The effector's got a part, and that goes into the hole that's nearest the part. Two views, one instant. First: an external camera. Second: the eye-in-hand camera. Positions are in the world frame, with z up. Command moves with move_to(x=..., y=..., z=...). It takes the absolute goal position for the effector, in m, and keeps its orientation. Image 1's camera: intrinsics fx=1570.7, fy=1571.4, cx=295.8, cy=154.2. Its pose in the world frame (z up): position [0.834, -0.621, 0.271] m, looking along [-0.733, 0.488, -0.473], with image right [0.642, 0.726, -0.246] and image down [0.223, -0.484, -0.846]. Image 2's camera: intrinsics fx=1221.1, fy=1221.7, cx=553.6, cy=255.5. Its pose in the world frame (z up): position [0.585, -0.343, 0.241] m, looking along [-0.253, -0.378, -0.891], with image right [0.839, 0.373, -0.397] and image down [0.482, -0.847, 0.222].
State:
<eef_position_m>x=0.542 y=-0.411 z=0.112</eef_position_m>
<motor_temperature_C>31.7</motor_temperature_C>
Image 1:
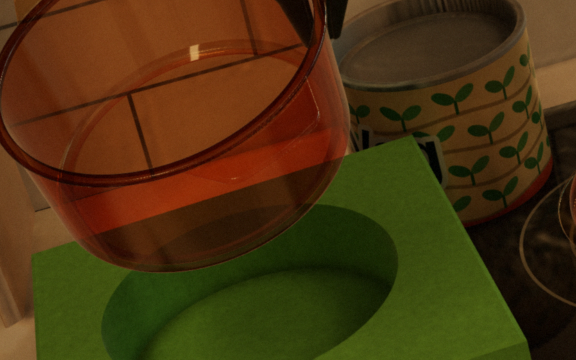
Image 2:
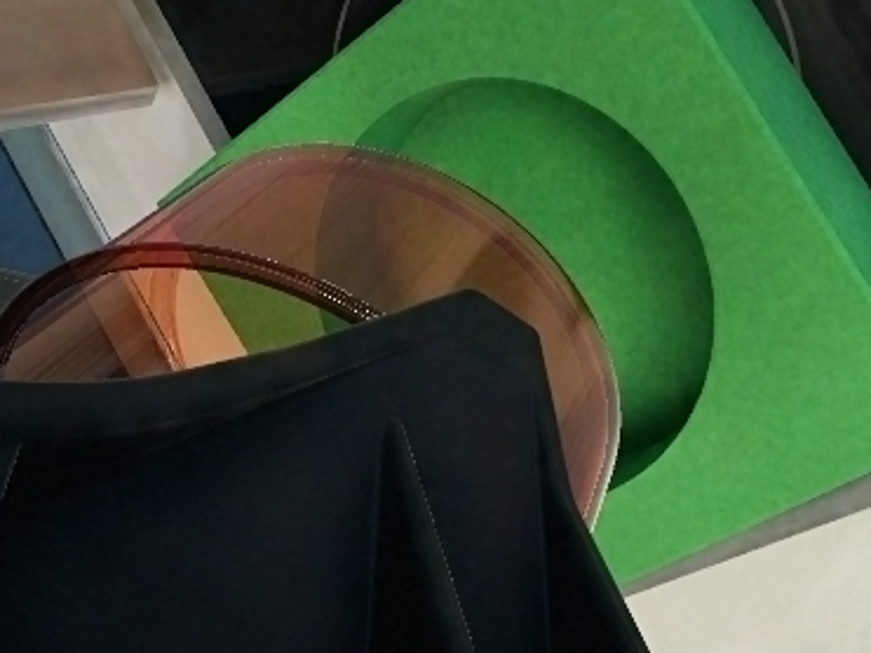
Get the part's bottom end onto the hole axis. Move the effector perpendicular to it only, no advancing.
move_to(x=0.542, y=-0.411, z=0.112)
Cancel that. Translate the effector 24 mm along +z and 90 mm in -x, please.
move_to(x=0.452, y=-0.411, z=0.136)
